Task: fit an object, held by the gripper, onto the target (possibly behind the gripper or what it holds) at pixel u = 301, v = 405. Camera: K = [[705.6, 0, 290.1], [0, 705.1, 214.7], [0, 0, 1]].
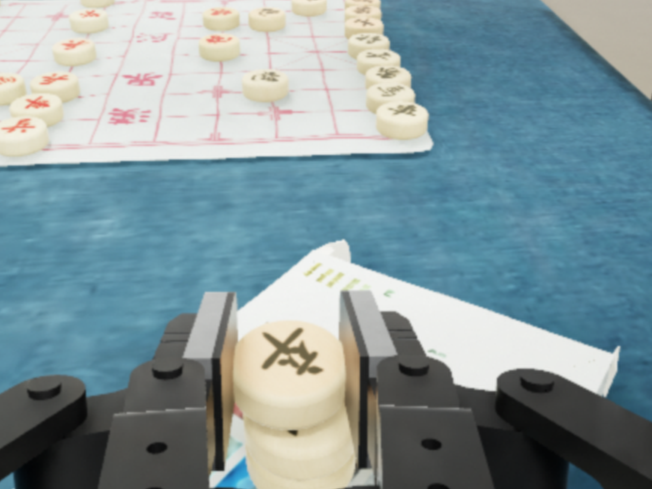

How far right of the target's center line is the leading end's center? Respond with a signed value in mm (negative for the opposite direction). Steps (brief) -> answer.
Leading end at (289, 388), target at (301, 405)
Gap along the axis ≈ 2.2 mm
Pushed straight on, it lands at (289, 395)
Its miss has a component of 11.8 px left
Scale that way ≈ 4.54 px/mm
Offset = 11.8 / 4.54 = 2.6 mm
=> -2.6

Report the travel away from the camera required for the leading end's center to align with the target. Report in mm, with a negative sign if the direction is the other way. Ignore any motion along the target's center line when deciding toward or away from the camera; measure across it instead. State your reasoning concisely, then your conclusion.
Leading end at (289, 388), target at (301, 405)
Gap along the axis ≈ 2.2 mm
Pushed straight on, it lands at (289, 395)
Its miss has a component of 10.0 px farther from the camera
Scale that way ≈ 3.48 px/mm
Offset = 10.0 / 3.48 = 2.9 mm
=> -2.9
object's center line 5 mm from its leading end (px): (289, 371)
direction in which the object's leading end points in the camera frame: [0.00, 0.85, 0.53]
